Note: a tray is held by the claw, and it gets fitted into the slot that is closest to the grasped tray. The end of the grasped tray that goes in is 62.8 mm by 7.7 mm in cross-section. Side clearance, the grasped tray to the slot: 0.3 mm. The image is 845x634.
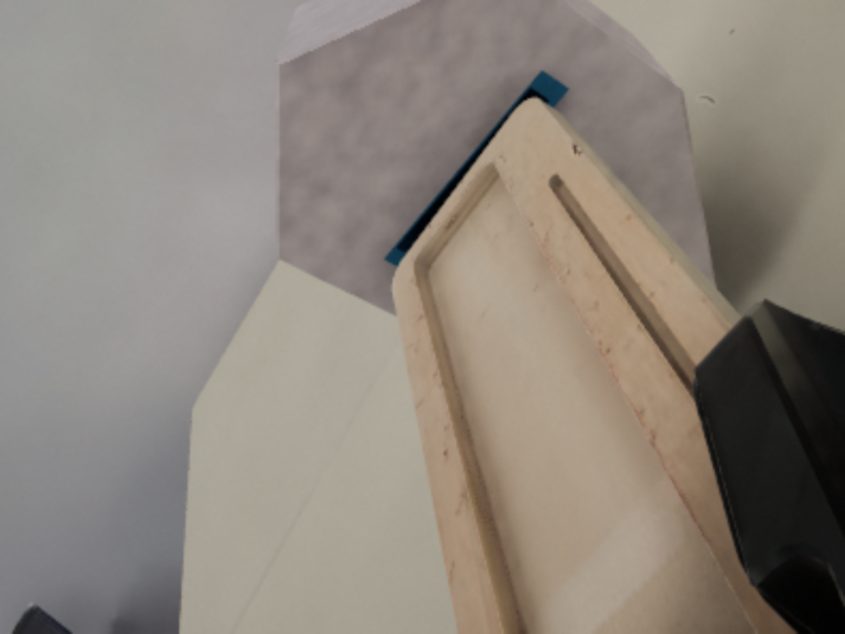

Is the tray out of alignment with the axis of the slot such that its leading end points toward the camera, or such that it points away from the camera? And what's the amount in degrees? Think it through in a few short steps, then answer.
If it were straight, the tray would be seen about 34° from end-on
It's seen about 32° from end-on
Its rear end leans 34 - 32 = 2° toward the camera, so its leading end points away from the camera
Final answer: 2 degrees away
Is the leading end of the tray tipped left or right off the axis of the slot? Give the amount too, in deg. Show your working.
Leading end at (468, 193)
50 mm back along its center line: (524, 320)
If it were straight, that would be at (493, 335)
The difference has a component of 33.1 px right
At about 5.17 px/mm, that's 33.1 / 5.17 = 6.4 mm
Its rear end leans asin(6.4 / 50) = 7° that way, so its leading end points left
Final answer: 7 degrees left
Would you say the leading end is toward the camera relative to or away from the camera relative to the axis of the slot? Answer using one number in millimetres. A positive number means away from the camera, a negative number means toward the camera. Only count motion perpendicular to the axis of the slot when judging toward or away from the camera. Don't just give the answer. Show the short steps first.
Leading end at (468, 193), slot at (471, 179)
Gap along the axis ≈ 15.7 mm
Pushed straight in, it lands at (462, 161)
Its miss has a component of 18.4 px toward the camera
Scale that way ≈ 3.03 px/mm
Offset = 18.4 / 3.03 = 6.1 mm
Final answer: -6.1
